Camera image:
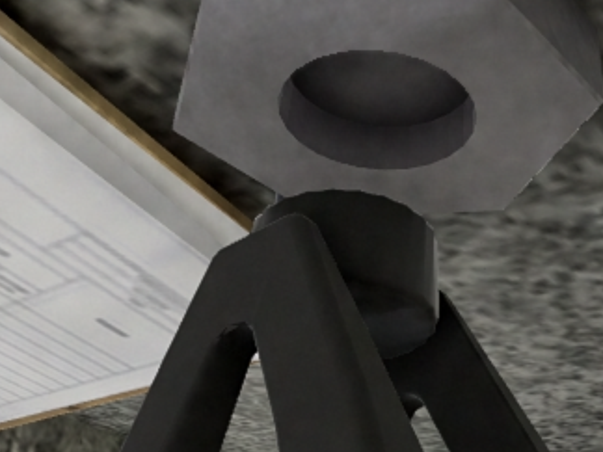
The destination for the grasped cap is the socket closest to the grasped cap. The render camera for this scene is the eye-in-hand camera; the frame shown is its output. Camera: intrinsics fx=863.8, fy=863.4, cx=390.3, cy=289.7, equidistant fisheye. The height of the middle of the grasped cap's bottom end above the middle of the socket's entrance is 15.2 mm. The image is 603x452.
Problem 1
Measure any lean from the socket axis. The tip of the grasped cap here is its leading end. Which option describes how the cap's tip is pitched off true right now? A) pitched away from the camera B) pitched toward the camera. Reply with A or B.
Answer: A
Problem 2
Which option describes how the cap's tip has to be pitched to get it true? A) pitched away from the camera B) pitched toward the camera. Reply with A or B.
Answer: B
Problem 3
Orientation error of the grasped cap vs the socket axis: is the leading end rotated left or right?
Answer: Left
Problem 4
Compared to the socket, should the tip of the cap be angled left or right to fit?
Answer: Right.
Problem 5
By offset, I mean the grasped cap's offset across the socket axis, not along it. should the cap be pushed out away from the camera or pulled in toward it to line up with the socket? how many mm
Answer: pulled in toward the camera, 8 mm
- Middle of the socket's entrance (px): (376, 115)
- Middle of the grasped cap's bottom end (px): (343, 239)
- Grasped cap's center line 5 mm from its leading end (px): (342, 271)
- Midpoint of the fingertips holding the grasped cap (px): (337, 272)
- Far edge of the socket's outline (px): (370, 170)
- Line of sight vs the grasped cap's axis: 57.7 degrees
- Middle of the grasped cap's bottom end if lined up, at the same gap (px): (367, 210)
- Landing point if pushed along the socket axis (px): (353, 146)
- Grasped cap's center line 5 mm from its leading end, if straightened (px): (340, 272)
